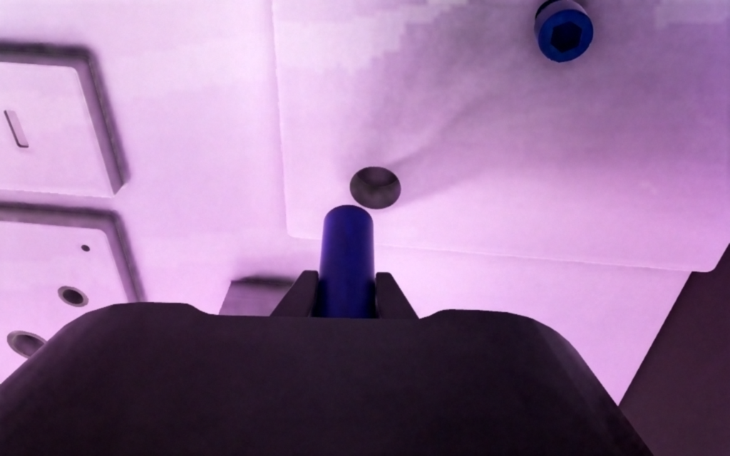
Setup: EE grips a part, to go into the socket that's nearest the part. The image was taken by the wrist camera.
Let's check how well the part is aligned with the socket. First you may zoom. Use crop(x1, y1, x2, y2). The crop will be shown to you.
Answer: crop(260, 150, 480, 370)
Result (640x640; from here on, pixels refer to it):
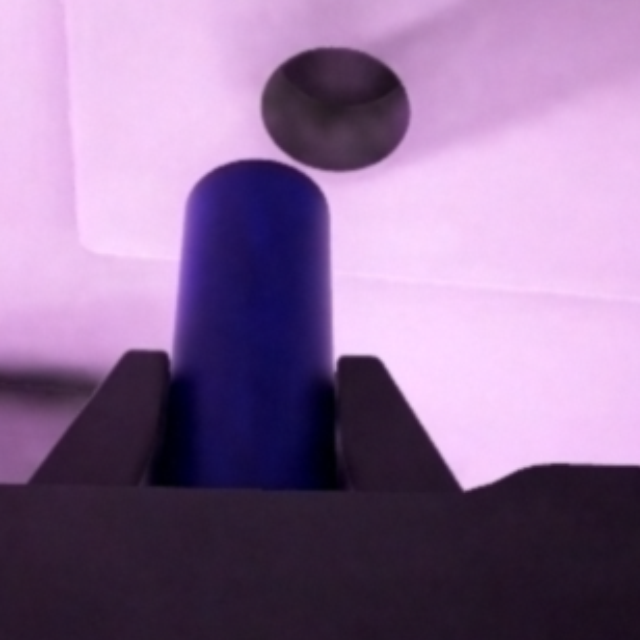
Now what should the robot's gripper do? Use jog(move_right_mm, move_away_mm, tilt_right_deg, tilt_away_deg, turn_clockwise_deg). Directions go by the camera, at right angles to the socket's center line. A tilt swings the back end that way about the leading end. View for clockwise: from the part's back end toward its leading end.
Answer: jog(6.8, -7.2, -5, 1, 0)
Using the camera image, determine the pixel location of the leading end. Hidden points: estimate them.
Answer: (257, 215)
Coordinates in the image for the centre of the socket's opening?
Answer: (335, 111)
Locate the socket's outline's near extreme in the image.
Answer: (346, 48)
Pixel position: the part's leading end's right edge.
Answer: (329, 222)
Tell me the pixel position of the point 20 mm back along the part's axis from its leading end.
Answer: (251, 336)
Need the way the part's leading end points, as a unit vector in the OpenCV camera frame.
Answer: [0.01, -0.62, 0.79]
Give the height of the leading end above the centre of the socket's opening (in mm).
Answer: 12
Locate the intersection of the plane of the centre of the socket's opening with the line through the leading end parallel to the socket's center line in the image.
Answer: (268, 152)
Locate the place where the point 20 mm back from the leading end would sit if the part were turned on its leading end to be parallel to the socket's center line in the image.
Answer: (234, 336)
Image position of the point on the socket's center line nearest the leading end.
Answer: (327, 172)
